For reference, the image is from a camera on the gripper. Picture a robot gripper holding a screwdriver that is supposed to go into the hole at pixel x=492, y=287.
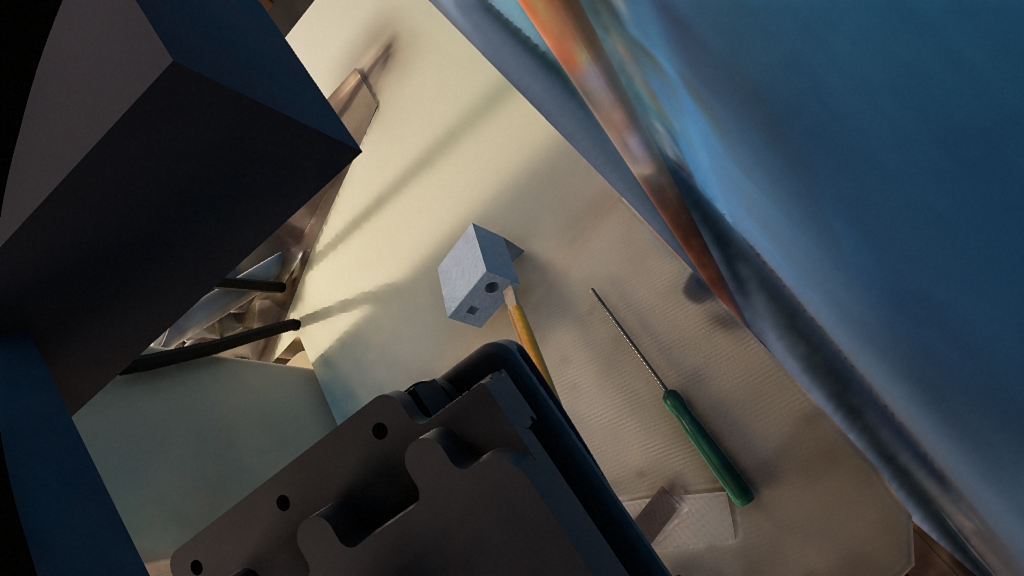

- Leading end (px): (507, 288)
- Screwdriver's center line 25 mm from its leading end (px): (522, 324)
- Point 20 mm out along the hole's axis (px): (500, 316)
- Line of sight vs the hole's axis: 45 deg
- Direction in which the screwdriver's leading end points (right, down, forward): [-0.29, -0.65, 0.70]
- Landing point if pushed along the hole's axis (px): (506, 285)
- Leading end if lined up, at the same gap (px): (493, 290)
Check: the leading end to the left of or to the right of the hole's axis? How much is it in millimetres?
7.0 mm right
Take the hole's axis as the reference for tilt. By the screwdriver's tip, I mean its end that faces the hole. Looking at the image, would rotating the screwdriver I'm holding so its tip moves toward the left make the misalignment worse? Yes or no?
Yes
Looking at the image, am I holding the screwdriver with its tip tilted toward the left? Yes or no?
Yes
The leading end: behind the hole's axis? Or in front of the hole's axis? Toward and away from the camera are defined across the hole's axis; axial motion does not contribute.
Behind
